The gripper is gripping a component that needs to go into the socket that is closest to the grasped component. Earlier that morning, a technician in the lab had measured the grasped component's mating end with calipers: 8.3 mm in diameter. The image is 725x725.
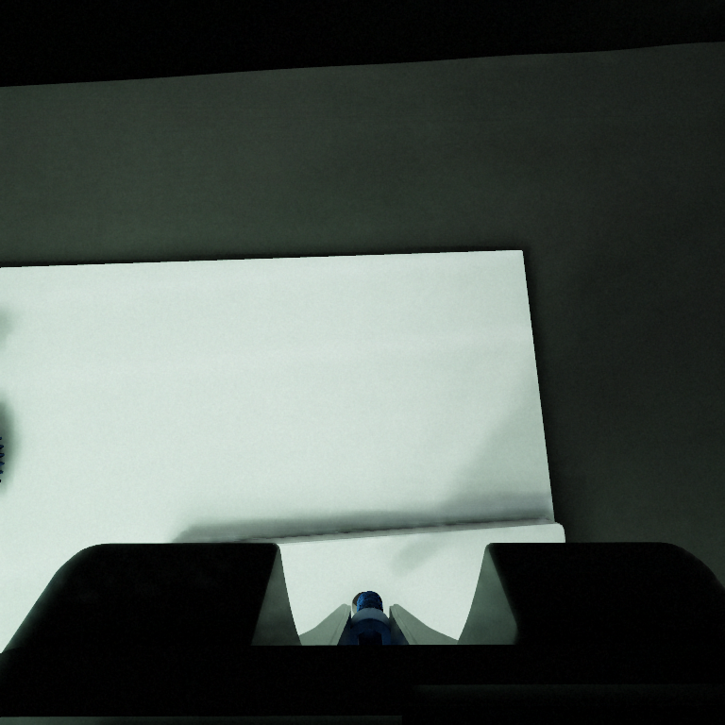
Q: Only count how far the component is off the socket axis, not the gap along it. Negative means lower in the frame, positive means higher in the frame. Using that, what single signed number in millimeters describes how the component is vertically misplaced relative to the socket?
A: +4.7 mm

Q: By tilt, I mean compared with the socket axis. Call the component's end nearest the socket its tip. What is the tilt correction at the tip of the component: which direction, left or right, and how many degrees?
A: Left, 4.6°

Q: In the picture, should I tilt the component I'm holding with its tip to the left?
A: Yes

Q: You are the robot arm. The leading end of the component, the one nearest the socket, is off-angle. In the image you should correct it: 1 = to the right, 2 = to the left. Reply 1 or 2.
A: 2

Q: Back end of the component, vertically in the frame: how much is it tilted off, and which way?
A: 5.2°, down
